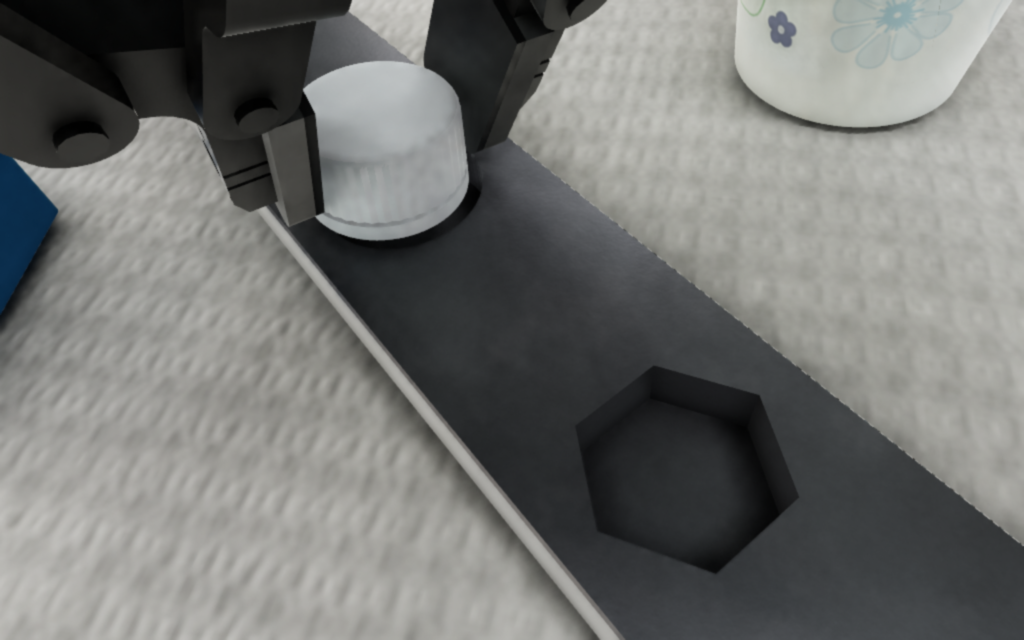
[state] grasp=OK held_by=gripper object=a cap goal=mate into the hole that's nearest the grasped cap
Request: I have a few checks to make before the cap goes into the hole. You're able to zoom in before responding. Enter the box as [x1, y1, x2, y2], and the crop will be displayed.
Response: [210, 10, 530, 330]
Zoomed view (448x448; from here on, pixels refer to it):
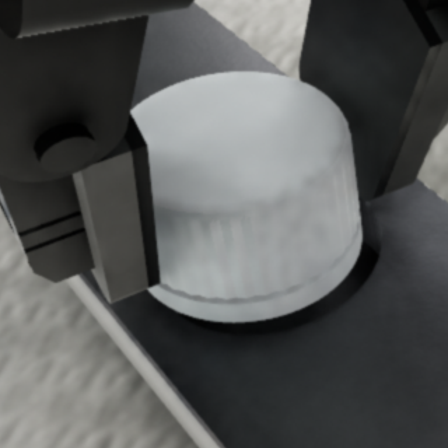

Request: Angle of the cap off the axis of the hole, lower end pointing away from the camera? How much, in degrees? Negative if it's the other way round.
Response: -1

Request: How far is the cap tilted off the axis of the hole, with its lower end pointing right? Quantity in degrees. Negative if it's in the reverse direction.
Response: -5

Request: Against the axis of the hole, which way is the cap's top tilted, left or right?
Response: Right
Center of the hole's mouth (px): (268, 247)
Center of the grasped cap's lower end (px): (249, 243)
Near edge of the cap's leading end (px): (273, 319)
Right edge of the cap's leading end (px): (358, 219)
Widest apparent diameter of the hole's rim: 230 px
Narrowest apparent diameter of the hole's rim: 156 px
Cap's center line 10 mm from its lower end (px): (237, 185)
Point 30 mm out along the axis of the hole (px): (211, 64)
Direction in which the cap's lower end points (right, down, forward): [0.02, 0.62, 0.79]
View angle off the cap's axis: 50°
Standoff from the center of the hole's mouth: 1.7 mm
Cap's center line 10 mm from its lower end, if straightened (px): (231, 188)
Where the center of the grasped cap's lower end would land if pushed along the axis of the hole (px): (252, 251)
